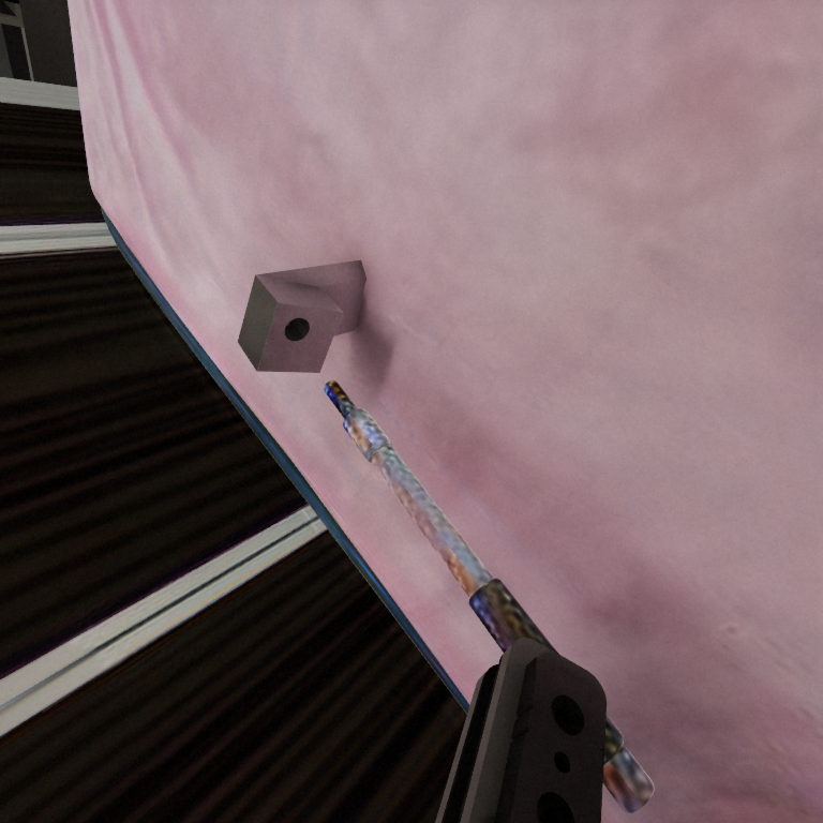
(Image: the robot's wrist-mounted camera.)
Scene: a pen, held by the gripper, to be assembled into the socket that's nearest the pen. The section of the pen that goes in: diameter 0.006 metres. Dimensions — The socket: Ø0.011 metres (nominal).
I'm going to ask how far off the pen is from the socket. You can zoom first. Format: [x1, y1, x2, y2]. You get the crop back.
[240, 290, 410, 460]
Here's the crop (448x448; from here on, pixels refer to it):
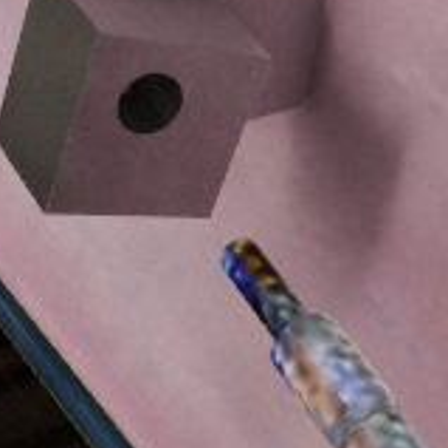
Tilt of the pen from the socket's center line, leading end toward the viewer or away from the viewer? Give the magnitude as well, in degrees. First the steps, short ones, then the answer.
If it were straight, the pen would be seen about 48° from end-on
It's seen about 49° from end-on
Its tail end leans 49 - 48 = 1° away from the viewer, so its leading end points toward the viewer
=> 1 degree toward
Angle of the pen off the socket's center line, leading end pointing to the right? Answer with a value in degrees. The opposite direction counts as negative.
1
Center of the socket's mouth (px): (150, 104)
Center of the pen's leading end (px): (236, 251)
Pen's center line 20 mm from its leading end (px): (303, 342)
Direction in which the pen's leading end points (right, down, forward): [-0.56, -0.64, 0.53]
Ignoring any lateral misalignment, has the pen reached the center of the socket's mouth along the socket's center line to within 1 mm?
No
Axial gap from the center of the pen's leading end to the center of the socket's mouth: 34.3 mm
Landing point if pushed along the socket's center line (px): (137, 125)
